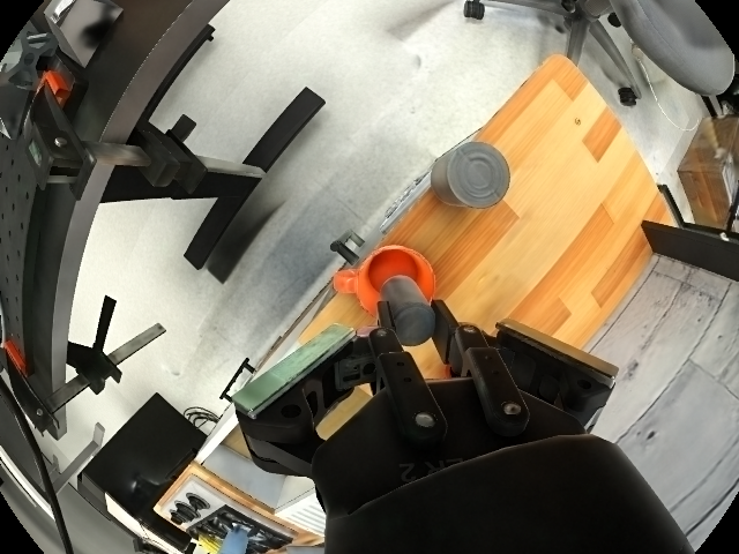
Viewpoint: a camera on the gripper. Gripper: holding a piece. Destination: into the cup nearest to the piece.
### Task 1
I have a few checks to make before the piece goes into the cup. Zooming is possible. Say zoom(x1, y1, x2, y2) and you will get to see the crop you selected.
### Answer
zoom(310, 230, 470, 390)
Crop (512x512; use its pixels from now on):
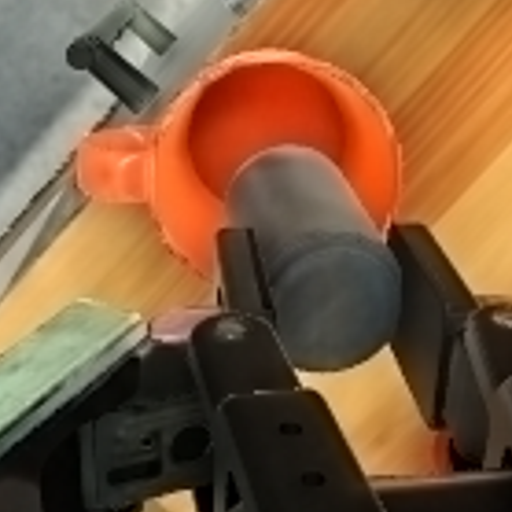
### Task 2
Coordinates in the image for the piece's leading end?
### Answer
(286, 204)
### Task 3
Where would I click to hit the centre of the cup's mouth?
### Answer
(275, 182)
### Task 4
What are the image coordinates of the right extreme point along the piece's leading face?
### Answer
(347, 190)
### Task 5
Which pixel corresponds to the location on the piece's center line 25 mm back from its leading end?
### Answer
(304, 246)
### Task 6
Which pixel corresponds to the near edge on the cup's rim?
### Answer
(250, 64)
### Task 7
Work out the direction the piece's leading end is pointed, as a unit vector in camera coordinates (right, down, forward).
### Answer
[-0.05, -0.28, 0.96]
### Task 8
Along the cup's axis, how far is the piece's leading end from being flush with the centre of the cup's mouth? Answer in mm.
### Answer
Hard to tell from this far: roughly 0 to 8 mm. A closer look would help.
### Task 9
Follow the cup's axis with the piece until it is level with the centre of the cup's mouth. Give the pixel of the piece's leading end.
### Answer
(286, 201)
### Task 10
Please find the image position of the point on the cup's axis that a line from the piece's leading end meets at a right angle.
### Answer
(275, 184)
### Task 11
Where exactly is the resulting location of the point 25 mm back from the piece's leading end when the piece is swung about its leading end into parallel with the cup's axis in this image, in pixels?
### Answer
(295, 244)
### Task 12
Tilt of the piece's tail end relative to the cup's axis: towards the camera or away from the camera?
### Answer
away
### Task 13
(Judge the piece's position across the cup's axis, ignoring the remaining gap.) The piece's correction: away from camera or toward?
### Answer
Toward the camera.
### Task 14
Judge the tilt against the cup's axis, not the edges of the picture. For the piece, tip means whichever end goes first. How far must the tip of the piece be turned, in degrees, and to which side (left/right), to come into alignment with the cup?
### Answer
4 degrees, right
